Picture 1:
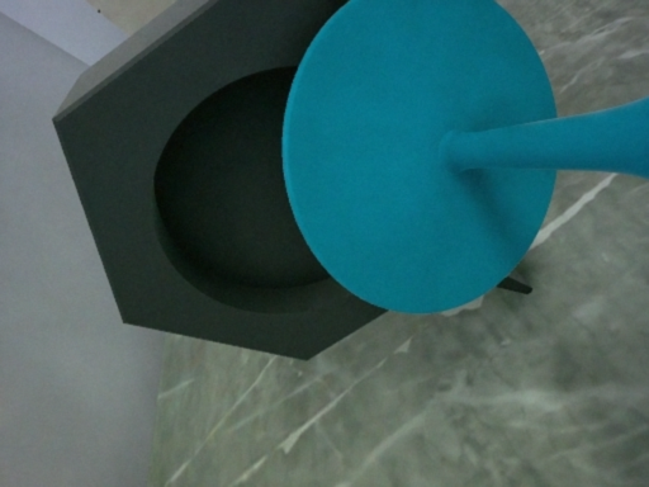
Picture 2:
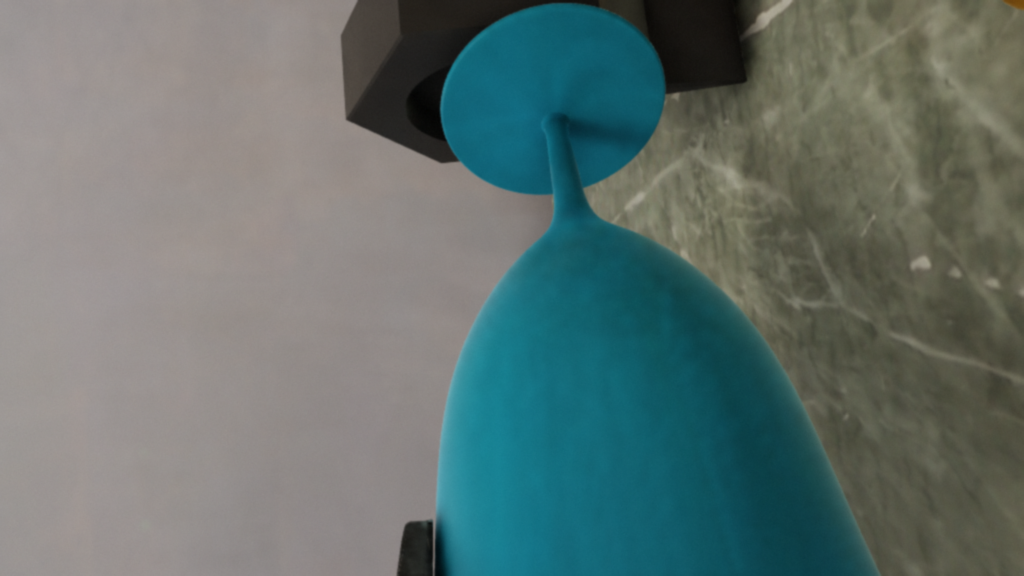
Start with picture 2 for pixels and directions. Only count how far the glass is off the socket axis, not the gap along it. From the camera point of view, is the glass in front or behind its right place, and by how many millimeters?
In front, 32.5 mm
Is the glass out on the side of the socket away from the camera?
No
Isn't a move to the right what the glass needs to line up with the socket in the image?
No
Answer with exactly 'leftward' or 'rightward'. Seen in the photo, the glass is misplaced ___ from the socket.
rightward
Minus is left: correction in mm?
-17.7 mm
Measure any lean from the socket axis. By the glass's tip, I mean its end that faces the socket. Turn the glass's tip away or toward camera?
toward
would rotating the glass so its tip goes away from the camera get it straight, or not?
no
